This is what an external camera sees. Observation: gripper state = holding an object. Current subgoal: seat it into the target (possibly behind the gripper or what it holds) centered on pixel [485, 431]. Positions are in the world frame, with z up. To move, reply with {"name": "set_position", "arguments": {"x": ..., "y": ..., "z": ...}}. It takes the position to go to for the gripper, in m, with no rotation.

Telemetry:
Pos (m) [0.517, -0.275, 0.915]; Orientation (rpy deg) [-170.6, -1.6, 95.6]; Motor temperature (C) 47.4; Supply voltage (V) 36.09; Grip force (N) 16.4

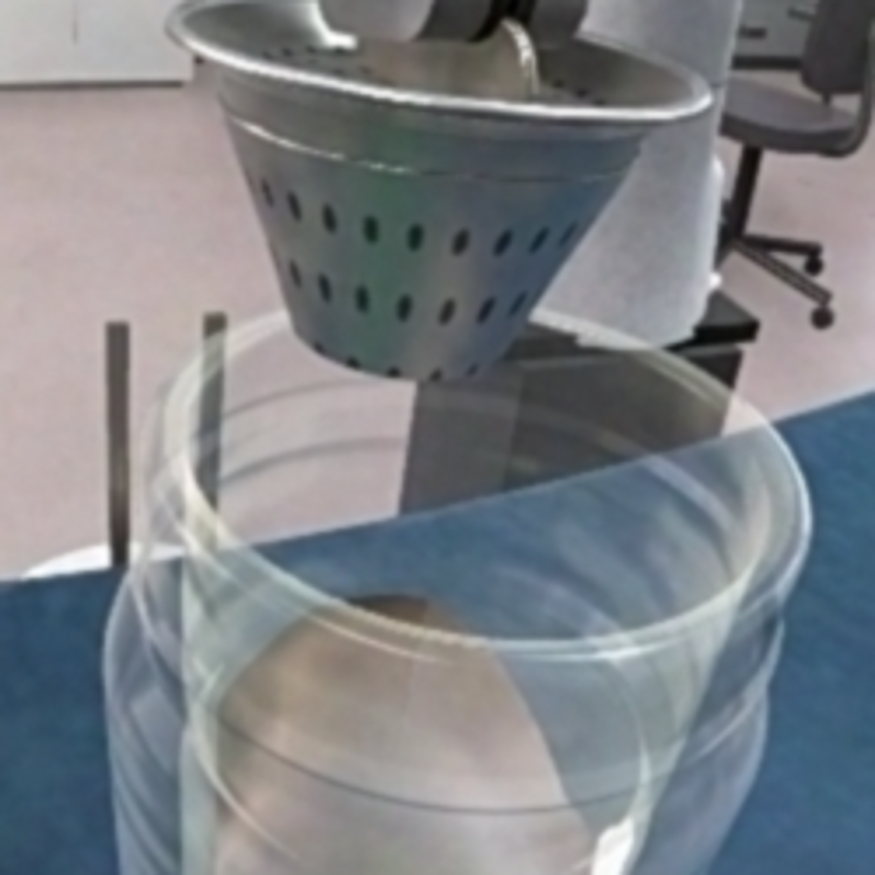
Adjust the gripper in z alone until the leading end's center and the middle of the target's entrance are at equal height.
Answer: {"name": "set_position", "arguments": {"x": 0.517, "y": -0.275, "z": 0.913}}

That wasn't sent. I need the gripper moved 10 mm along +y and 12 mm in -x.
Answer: {"name": "set_position", "arguments": {"x": 0.505, "y": -0.265, "z": 0.915}}

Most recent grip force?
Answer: 16.4 N
